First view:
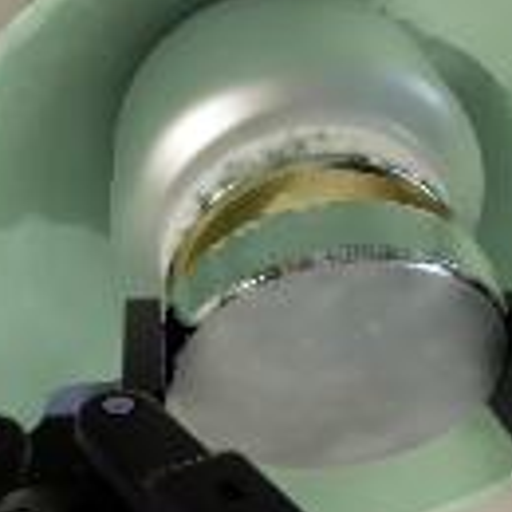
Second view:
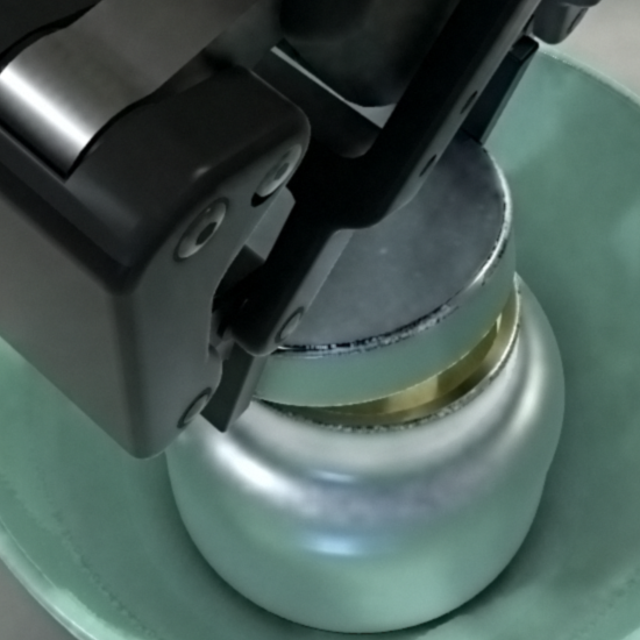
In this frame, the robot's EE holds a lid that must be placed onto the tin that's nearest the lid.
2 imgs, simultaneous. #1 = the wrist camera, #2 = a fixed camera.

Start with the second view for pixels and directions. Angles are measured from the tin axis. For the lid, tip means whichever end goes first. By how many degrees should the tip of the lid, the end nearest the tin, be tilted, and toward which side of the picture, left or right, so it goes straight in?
8° to the left

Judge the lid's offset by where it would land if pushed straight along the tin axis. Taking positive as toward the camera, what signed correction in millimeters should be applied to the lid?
+1.5 mm

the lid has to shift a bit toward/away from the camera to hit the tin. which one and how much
toward, 1.5 mm

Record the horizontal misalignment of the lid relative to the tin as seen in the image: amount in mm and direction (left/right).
4.7 mm left

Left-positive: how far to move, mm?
-4.7 mm

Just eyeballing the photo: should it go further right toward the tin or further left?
It should go further right.

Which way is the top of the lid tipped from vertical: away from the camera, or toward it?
away
